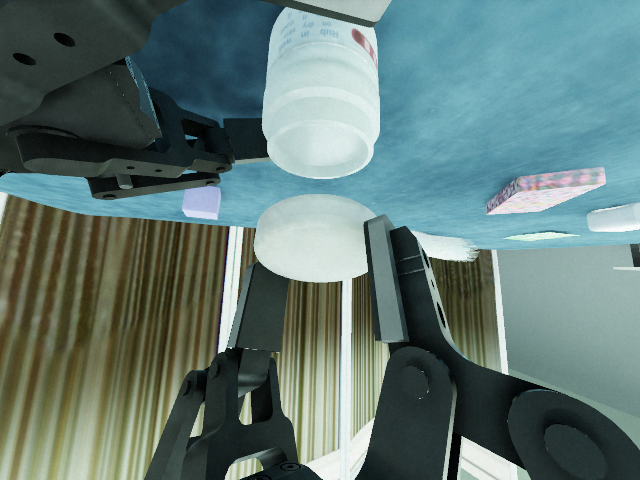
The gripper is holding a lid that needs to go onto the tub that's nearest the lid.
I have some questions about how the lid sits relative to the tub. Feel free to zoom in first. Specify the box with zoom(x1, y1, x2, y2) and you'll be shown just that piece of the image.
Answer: zoom(240, 60, 460, 280)
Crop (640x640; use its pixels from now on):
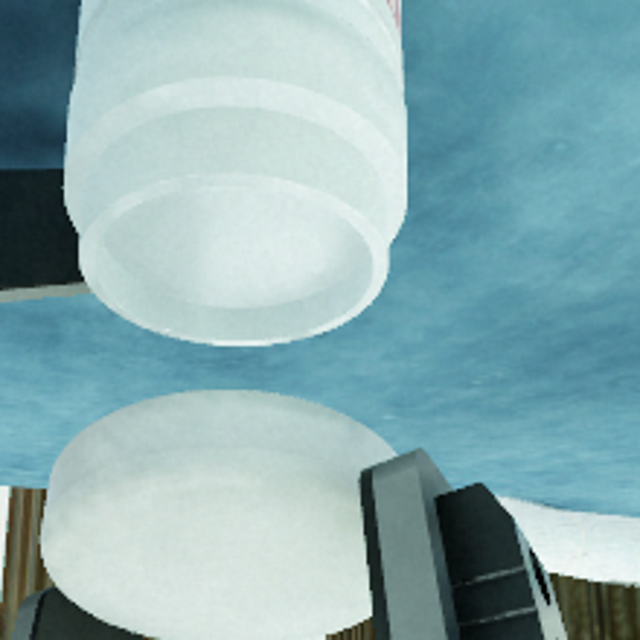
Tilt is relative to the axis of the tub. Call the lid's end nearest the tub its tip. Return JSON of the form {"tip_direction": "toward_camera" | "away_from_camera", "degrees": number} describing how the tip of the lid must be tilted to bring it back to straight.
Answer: {"tip_direction": "toward_camera", "degrees": 25}
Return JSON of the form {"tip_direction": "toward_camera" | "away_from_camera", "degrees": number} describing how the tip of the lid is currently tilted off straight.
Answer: {"tip_direction": "away_from_camera", "degrees": 25}
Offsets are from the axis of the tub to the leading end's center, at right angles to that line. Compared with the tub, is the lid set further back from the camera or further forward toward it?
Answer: Further back
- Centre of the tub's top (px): (233, 281)
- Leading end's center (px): (230, 514)
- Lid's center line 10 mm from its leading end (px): (228, 571)
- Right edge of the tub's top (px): (383, 286)
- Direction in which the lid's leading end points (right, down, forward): [0.02, -0.84, 0.54]
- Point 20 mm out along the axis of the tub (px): (229, 413)
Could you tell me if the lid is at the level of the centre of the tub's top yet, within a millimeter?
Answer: No
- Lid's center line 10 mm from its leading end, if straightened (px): (228, 578)
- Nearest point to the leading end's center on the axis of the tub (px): (226, 502)
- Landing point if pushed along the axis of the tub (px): (235, 318)
